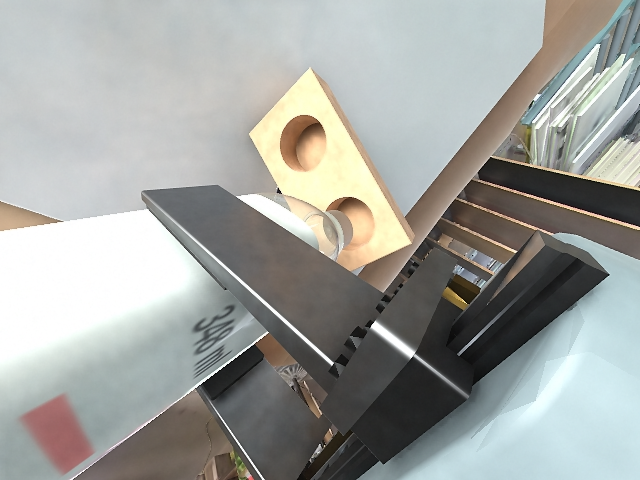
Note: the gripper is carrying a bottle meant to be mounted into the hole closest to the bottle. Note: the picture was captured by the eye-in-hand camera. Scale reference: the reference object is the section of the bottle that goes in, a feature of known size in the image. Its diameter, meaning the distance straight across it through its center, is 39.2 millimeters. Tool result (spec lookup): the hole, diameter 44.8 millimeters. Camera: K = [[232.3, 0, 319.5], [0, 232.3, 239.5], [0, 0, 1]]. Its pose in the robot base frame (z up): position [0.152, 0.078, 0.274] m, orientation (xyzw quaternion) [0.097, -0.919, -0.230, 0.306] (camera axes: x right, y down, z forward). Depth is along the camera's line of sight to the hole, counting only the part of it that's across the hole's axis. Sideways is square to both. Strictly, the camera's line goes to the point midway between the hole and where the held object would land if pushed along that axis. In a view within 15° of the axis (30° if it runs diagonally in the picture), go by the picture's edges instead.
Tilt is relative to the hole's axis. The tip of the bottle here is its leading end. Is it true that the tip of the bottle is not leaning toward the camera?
No
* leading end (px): [335, 229]

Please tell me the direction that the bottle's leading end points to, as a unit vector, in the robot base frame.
[-0.92, -0.14, -0.37]
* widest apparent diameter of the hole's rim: 54 px
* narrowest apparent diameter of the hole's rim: 51 px
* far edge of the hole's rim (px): [325, 234]

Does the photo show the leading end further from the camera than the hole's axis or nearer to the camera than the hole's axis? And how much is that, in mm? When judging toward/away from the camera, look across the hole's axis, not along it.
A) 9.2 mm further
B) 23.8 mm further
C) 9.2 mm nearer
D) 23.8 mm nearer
A

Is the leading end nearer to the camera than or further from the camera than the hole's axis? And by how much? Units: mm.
9.2 mm further
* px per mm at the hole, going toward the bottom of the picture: 1.2

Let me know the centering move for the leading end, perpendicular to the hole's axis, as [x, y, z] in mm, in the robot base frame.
[-3.1, -6.8, 5.4]
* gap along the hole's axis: 6.0 mm
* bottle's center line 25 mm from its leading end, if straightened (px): [322, 235]

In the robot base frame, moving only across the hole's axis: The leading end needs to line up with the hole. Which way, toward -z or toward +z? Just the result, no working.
+z

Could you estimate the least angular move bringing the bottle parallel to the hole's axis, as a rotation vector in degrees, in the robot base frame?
[4, -8, -7]
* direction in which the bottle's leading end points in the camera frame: [0.59, -0.26, 0.77]
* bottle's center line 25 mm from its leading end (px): [317, 237]

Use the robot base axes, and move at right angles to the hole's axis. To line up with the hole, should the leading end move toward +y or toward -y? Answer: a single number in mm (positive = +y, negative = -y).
-6.8
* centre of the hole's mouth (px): [347, 224]
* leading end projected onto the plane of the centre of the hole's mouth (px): [338, 228]
